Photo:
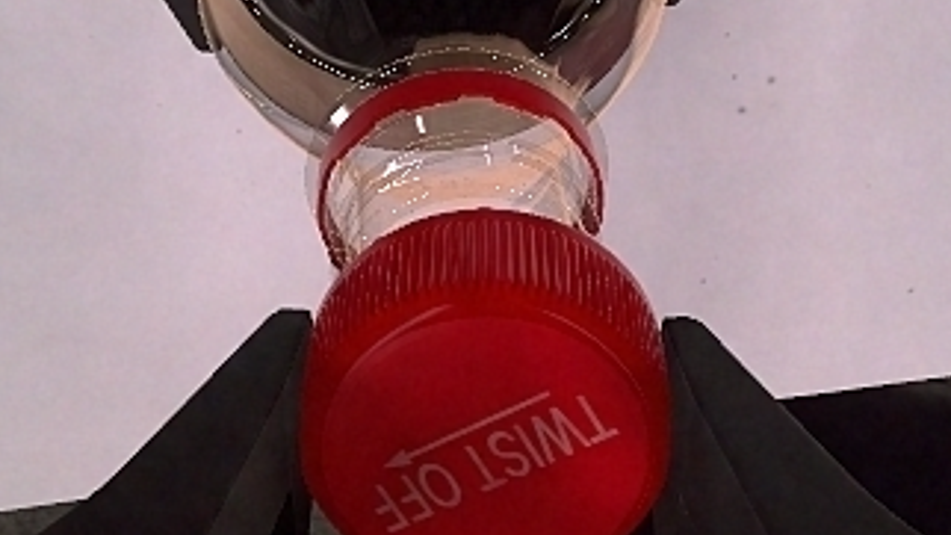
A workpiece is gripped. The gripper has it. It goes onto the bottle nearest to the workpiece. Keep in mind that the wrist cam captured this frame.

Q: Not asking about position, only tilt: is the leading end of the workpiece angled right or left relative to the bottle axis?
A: Right
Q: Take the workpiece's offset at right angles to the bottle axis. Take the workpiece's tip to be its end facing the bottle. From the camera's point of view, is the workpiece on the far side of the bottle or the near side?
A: The near side
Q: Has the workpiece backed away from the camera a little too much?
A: No
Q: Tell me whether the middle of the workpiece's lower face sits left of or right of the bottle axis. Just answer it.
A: Right
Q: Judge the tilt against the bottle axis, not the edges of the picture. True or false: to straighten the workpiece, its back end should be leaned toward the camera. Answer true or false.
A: false
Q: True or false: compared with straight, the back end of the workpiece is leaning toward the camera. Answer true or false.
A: true
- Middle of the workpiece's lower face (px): [486, 358]
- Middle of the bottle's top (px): [470, 286]
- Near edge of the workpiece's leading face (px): [470, 204]
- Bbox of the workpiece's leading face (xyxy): [310, 204, 661, 498]
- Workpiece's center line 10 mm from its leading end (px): [485, 434]
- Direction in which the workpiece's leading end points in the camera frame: [-0.01, -0.39, 0.92]
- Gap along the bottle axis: 16.7 mm
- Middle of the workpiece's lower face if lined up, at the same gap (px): [484, 416]
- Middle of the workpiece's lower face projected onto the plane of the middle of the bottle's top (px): [470, 231]
